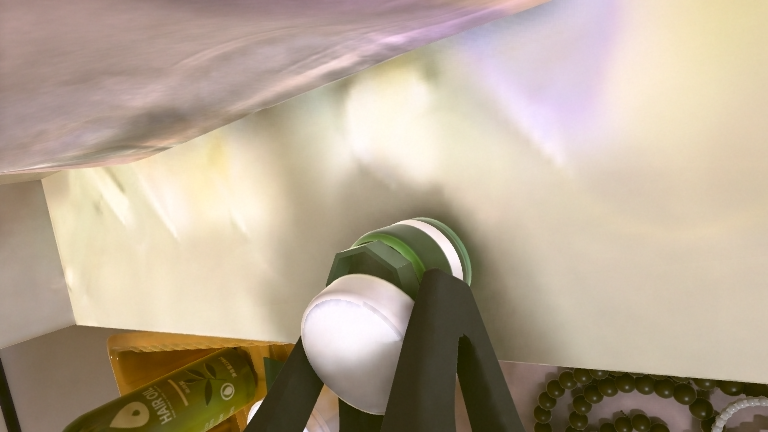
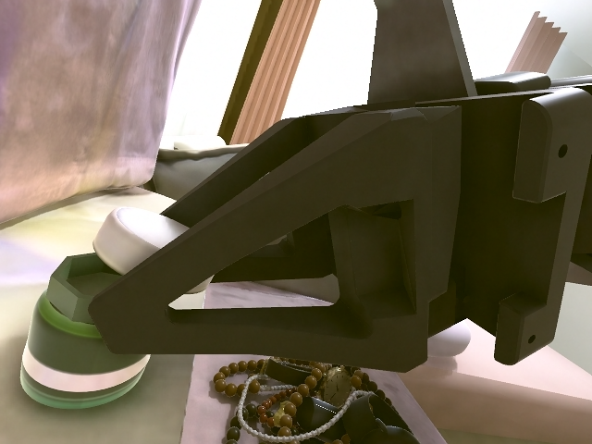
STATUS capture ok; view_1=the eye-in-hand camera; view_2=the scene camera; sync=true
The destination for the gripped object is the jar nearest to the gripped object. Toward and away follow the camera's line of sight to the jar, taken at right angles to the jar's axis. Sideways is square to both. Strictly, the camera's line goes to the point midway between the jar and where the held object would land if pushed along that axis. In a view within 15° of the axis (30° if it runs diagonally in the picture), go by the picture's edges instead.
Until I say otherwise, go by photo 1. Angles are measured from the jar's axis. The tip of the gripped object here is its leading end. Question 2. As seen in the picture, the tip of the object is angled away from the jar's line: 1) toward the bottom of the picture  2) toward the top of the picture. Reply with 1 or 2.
2

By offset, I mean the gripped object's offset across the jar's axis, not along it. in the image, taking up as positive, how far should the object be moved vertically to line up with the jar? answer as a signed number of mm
+9.0 mm

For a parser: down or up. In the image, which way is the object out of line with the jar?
down

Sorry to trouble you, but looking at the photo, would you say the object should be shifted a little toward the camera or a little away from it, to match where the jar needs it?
away

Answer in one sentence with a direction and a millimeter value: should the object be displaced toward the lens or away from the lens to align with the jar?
It should be displaced 1.5 mm away from the lens.
